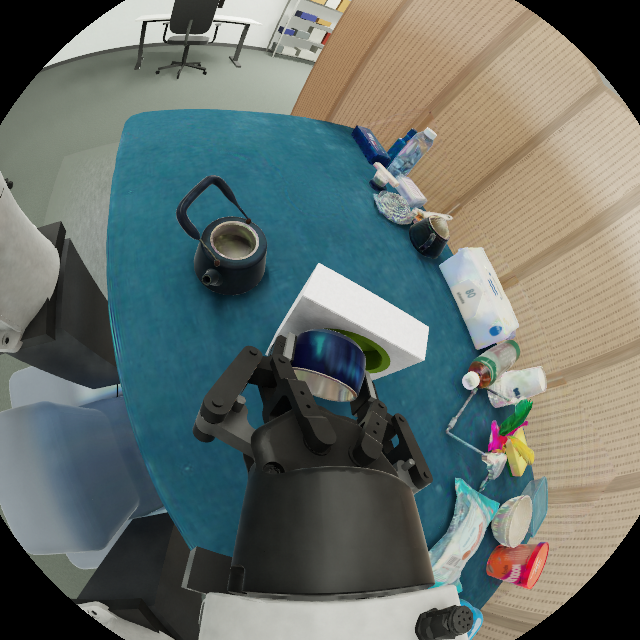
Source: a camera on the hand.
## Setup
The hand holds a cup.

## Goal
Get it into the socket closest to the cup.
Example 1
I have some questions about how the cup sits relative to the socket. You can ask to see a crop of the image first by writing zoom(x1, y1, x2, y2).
zoom(240, 260, 420, 440)
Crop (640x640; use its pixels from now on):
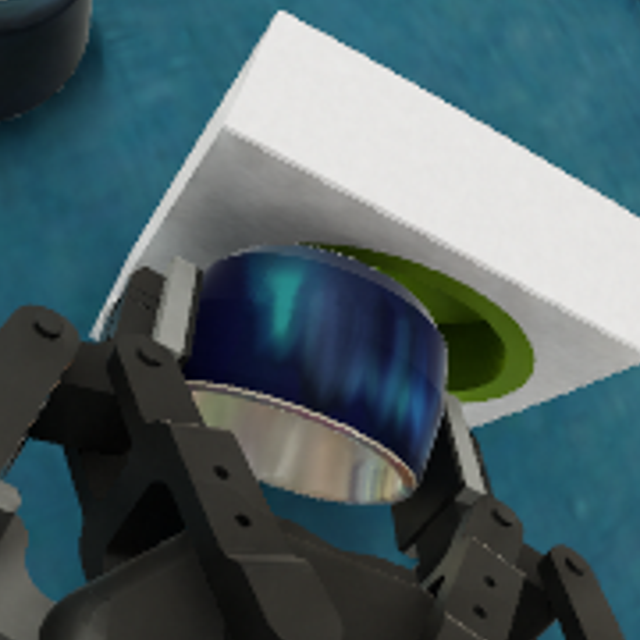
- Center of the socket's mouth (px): [380, 333]
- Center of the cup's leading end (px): [328, 303]
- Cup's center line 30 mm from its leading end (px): [286, 422]
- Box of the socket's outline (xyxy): [259, 261, 505, 392]
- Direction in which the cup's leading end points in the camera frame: [0.32, -0.81, 0.50]
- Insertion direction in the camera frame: [0.33, -0.80, 0.50]
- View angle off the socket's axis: 65°
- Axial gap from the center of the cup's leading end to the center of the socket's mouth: 7.0 mm
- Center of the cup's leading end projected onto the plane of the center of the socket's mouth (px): [338, 277]
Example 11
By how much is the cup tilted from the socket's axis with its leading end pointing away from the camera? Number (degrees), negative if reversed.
0
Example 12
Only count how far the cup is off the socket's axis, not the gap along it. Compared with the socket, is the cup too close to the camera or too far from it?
Too close
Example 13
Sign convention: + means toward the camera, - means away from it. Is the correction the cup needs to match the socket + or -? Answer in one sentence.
The correction is -.
